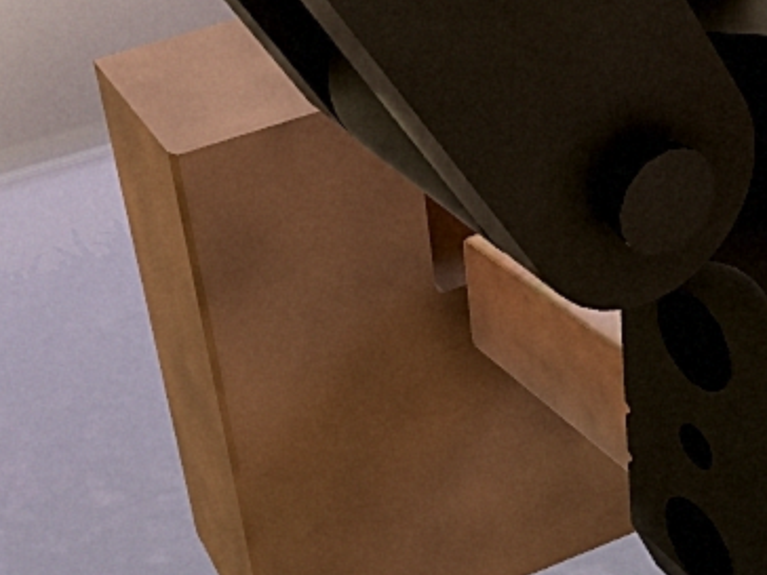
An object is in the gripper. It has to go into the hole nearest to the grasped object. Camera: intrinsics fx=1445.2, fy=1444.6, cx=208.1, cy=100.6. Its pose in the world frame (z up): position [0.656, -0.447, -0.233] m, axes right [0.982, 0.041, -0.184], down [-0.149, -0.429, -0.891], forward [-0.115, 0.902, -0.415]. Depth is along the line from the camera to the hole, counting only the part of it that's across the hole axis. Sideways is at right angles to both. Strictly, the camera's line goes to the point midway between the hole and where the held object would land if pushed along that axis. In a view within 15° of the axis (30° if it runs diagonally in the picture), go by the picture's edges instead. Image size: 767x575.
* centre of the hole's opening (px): (535, 180)
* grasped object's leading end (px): (544, 263)
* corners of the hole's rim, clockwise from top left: (417, 135), (635, 65), (643, 222), (436, 295)
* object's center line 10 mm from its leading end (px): (607, 307)
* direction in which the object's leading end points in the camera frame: [-0.38, -0.31, 0.87]
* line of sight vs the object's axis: 43 deg
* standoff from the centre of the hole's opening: 2.0 mm
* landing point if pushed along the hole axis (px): (533, 254)
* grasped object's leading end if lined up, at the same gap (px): (546, 189)
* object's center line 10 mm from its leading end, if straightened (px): (602, 311)
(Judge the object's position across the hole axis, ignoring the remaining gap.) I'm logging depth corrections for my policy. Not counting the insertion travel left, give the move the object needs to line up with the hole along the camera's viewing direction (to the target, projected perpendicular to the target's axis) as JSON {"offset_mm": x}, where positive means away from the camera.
{"offset_mm": -5.6}
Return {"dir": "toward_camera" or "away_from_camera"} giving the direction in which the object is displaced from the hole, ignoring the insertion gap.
{"dir": "away_from_camera"}
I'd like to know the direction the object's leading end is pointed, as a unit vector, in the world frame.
[-0.43, 0.90, -0.02]
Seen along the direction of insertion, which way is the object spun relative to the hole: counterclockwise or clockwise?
It's spun clockwise.
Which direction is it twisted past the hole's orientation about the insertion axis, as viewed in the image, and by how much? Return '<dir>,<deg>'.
clockwise,2
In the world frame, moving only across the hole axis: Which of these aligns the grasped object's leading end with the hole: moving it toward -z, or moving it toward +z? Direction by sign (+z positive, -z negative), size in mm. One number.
8.0
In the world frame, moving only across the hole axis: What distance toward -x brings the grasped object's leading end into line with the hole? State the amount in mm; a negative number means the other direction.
-1.0
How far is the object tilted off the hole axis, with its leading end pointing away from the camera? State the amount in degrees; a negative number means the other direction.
-1
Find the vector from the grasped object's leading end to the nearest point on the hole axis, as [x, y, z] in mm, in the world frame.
[1.0, 0.4, 8.0]
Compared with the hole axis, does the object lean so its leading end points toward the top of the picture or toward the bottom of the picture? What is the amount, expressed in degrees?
down, 3 deg
